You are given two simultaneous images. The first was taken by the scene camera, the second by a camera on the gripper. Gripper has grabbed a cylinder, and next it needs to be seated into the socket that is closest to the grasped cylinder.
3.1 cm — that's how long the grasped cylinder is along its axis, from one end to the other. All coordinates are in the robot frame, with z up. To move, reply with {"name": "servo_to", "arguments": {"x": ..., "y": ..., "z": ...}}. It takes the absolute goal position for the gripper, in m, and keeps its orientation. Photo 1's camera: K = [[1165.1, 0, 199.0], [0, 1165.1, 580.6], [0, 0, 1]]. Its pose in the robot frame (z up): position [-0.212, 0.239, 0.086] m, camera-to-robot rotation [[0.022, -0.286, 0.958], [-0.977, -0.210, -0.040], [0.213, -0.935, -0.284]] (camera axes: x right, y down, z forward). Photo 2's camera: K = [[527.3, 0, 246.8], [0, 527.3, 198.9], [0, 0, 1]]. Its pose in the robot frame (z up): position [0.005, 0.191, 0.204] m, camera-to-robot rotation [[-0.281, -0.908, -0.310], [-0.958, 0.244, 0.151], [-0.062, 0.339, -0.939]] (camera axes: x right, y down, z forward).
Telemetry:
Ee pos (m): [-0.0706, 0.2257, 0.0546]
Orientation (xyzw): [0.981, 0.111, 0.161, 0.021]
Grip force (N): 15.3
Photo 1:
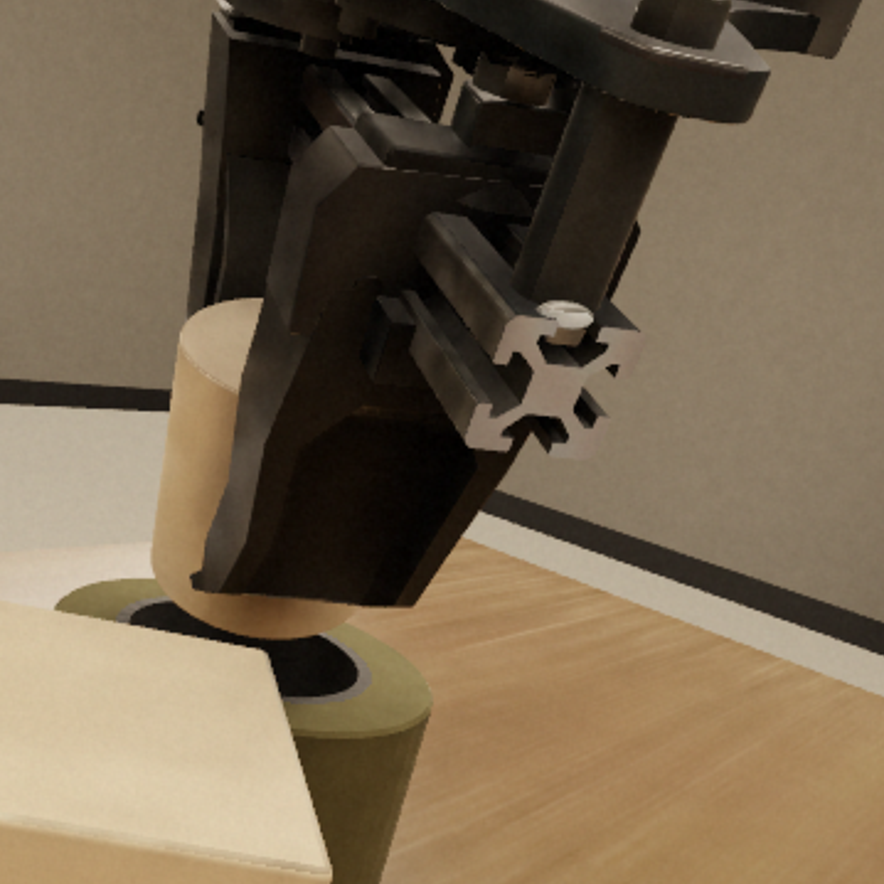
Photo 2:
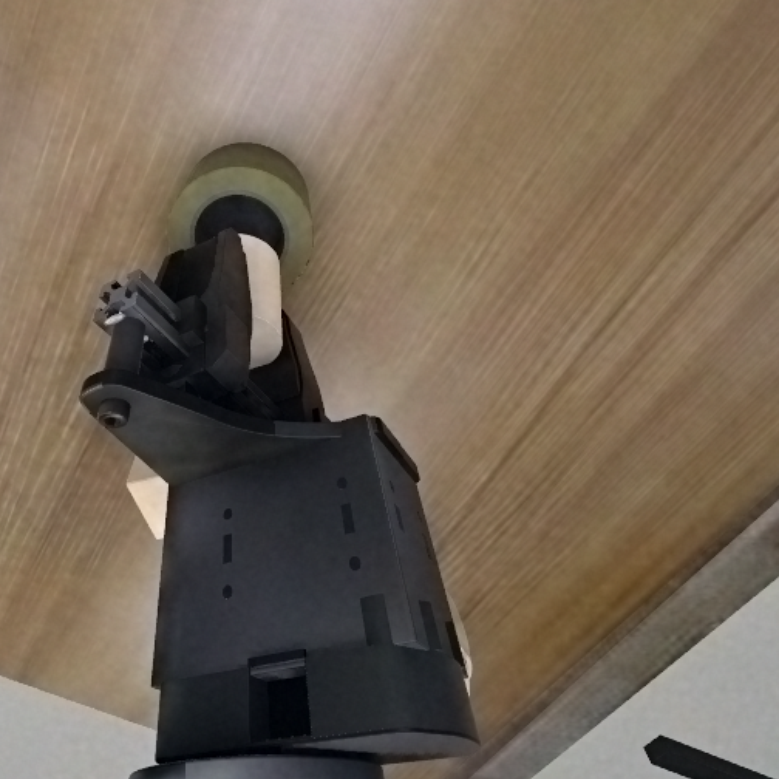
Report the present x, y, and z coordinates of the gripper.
[-0.0706, 0.2257, 0.0546]

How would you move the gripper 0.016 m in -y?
{"name": "servo_to", "arguments": {"x": -0.0706, "y": 0.2097, "z": 0.0546}}

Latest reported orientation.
[0.981, 0.111, 0.161, 0.021]

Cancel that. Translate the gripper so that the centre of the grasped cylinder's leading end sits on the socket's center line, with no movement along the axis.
{"name": "servo_to", "arguments": {"x": -0.0666, "y": 0.2248, "z": 0.0546}}
